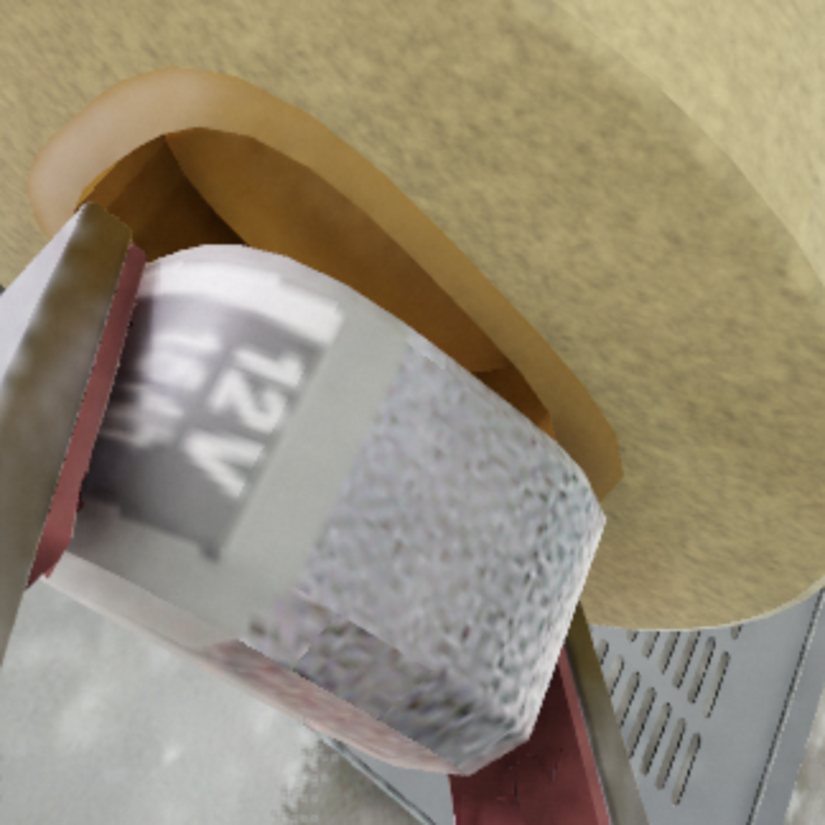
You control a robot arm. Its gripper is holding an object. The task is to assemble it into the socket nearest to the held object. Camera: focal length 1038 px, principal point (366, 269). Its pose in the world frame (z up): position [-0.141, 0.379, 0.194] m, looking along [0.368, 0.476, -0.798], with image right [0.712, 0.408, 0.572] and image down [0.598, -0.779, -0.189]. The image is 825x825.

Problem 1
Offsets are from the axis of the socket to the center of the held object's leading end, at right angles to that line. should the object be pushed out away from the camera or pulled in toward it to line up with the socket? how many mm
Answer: pushed out away from the camera, 3.5 mm

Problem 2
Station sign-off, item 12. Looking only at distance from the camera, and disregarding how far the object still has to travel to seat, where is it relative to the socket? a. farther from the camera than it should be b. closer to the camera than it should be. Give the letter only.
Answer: b

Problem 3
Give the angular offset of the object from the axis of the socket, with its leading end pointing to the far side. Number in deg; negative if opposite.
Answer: -7

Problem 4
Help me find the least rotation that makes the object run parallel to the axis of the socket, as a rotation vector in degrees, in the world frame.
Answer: [-4, 0, -7]

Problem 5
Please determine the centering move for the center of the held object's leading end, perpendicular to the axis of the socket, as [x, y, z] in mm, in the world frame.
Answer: [-6.2, 0.6, -6.4]

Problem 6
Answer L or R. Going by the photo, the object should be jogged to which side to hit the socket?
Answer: L

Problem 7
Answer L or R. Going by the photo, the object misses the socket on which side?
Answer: R

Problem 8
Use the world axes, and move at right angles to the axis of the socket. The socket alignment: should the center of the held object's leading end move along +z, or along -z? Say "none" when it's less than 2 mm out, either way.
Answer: -z

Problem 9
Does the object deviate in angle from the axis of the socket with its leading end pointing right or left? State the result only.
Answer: Left

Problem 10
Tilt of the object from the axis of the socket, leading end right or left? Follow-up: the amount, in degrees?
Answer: 5 deg left

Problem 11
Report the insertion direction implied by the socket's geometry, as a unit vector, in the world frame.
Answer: [0.10, 1.00, 0.00]
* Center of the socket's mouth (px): (298, 334)
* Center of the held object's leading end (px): (348, 393)
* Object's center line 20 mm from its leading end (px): (261, 562)
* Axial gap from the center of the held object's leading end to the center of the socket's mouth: 4.3 mm
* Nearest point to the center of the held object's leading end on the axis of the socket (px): (278, 363)
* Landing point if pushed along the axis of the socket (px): (367, 362)
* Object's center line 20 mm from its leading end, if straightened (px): (250, 550)
